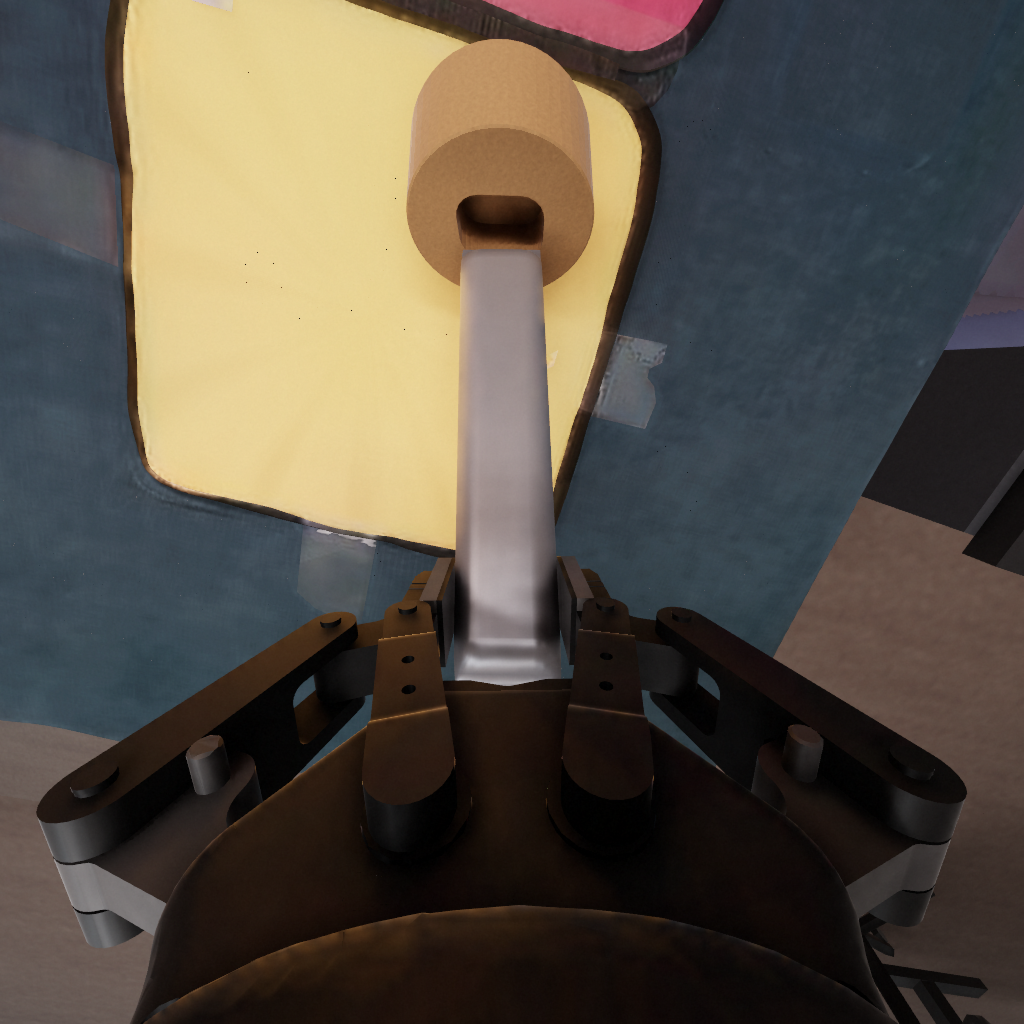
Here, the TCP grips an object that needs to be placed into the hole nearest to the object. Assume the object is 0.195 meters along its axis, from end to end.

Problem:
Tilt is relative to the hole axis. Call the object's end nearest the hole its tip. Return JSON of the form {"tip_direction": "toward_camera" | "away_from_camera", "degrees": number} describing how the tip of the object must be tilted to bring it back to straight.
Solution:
{"tip_direction": "toward_camera", "degrees": 3}
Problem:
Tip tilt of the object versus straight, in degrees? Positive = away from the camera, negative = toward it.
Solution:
+3°
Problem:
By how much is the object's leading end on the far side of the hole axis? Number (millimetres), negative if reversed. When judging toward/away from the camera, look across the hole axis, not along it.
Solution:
10.2
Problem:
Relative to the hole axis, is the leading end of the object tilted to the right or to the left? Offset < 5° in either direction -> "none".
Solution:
none
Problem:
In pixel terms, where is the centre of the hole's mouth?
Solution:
(500,229)
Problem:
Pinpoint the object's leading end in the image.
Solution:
(501,249)
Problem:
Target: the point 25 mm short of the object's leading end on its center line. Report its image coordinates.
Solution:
(502,293)
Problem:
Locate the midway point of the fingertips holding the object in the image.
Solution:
(506,587)
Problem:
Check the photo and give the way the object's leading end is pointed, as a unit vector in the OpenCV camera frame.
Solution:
[-0.02, -0.96, 0.26]
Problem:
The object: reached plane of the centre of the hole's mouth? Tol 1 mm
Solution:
yes
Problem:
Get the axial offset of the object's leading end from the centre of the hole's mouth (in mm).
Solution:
0.4
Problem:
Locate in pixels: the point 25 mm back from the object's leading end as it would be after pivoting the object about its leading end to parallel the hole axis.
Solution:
(501,295)
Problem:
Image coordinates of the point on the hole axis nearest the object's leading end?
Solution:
(500,230)
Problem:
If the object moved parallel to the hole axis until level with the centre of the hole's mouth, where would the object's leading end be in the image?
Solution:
(501,248)
